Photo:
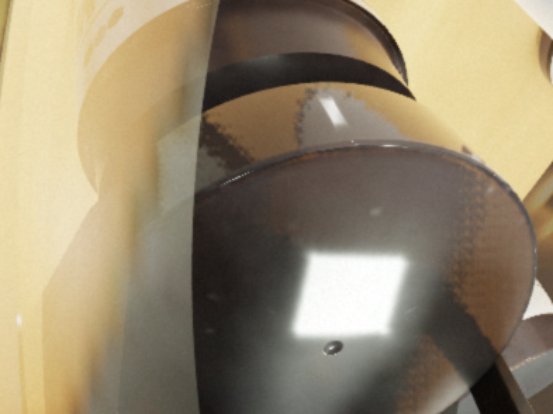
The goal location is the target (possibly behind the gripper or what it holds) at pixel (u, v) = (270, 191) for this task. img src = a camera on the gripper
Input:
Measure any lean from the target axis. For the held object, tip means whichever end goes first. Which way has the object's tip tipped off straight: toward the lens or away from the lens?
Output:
Away from the lens, by 15°.
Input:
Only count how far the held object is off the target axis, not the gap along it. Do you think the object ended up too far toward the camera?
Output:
No
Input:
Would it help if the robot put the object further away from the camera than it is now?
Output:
No
